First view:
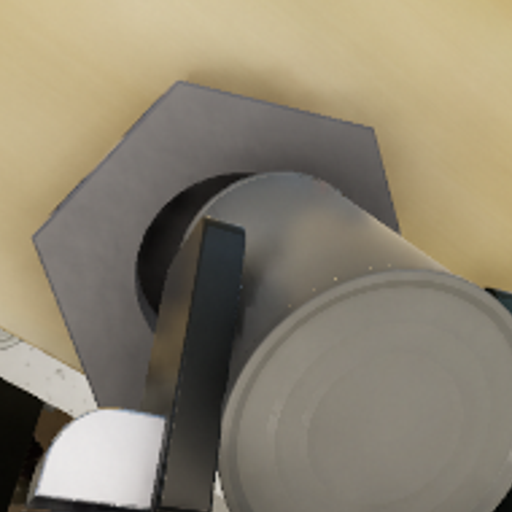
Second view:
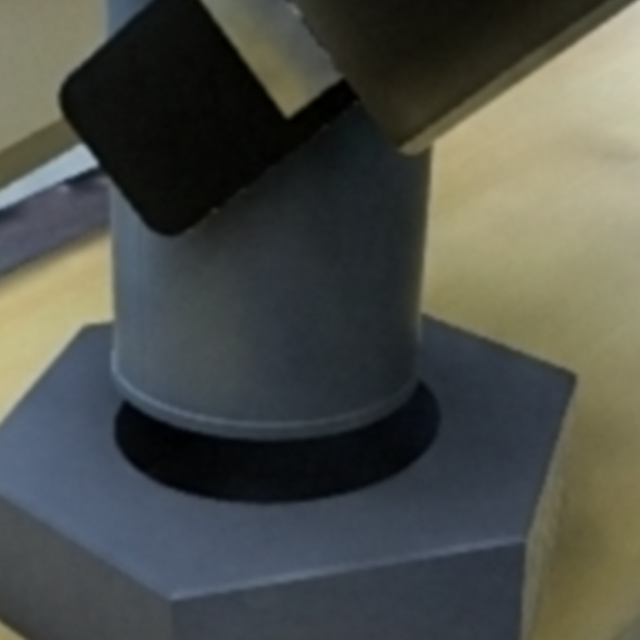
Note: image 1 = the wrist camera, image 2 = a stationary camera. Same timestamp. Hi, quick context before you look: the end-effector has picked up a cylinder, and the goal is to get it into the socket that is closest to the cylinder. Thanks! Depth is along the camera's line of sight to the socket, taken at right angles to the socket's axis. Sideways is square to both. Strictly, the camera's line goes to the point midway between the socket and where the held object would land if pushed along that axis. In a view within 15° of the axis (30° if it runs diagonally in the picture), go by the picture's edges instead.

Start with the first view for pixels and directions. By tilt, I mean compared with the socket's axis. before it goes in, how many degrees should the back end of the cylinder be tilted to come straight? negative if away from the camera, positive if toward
+4.0°
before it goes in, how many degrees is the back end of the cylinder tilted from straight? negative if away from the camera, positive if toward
-4.0°
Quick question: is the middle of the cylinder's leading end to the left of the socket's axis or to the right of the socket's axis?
right
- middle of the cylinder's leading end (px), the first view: (277, 269)
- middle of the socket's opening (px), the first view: (240, 274)
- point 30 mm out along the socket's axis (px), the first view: (263, 323)
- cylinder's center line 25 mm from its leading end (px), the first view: (308, 315)
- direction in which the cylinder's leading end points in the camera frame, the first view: [-0.25, -0.21, 0.94]
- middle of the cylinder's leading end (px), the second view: (265, 368)
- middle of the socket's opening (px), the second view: (276, 416)
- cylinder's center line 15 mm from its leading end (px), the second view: (267, 267)
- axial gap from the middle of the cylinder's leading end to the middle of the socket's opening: 3.6 mm
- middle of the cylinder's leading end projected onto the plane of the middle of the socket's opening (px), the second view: (266, 391)
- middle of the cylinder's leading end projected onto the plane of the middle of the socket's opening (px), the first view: (273, 264)
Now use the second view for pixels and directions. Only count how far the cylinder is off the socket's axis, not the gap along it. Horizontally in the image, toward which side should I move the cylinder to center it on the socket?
The right.
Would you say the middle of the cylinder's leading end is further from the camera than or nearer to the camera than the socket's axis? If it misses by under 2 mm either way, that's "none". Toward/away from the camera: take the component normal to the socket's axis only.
further
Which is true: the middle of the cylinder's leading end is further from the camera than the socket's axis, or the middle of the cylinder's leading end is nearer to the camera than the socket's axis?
further
